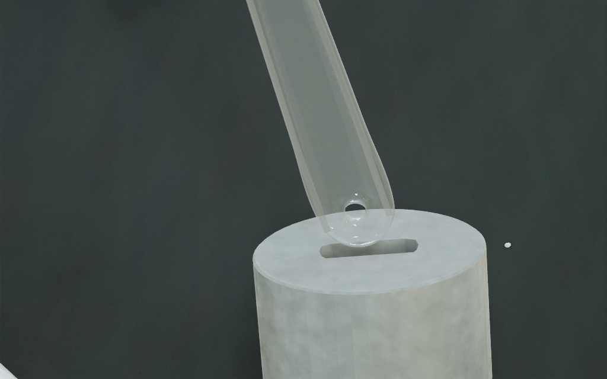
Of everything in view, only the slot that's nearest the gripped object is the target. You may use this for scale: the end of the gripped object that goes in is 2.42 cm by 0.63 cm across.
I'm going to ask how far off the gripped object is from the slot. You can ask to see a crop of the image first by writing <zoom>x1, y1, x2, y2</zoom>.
<zoom>240, 0, 590, 350</zoom>
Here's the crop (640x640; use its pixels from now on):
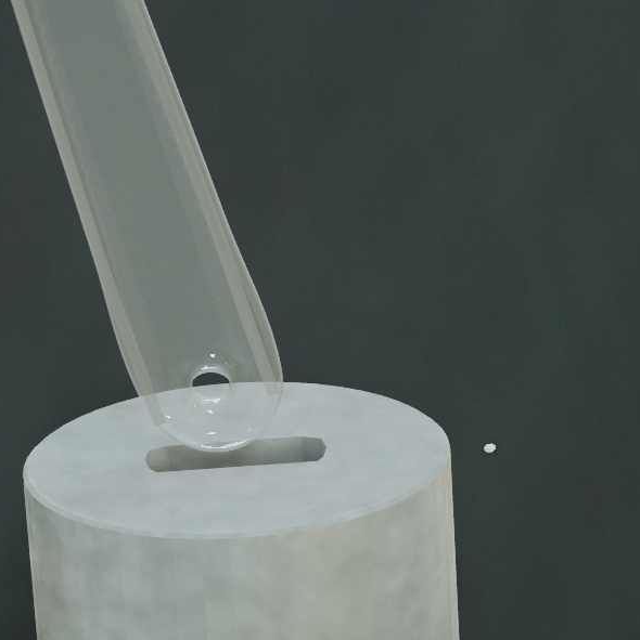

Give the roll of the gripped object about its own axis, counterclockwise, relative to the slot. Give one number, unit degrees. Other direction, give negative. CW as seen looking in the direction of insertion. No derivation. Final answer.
-3

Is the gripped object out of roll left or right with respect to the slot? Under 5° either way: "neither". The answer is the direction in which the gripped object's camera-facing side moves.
neither

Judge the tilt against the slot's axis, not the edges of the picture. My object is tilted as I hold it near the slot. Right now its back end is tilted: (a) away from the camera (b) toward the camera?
b

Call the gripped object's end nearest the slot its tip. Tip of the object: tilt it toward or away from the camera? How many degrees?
Toward, 11°

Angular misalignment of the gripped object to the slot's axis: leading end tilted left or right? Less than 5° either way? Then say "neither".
right
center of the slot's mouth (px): [235, 453]
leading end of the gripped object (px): [234, 445]
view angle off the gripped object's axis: 59°
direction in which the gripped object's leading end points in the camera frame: [0.30, 0.82, 0.49]
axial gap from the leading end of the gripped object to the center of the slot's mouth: 1.5 mm
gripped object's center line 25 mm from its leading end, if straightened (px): [224, 300]
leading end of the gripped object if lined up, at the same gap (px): [235, 445]
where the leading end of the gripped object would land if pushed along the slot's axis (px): [235, 454]
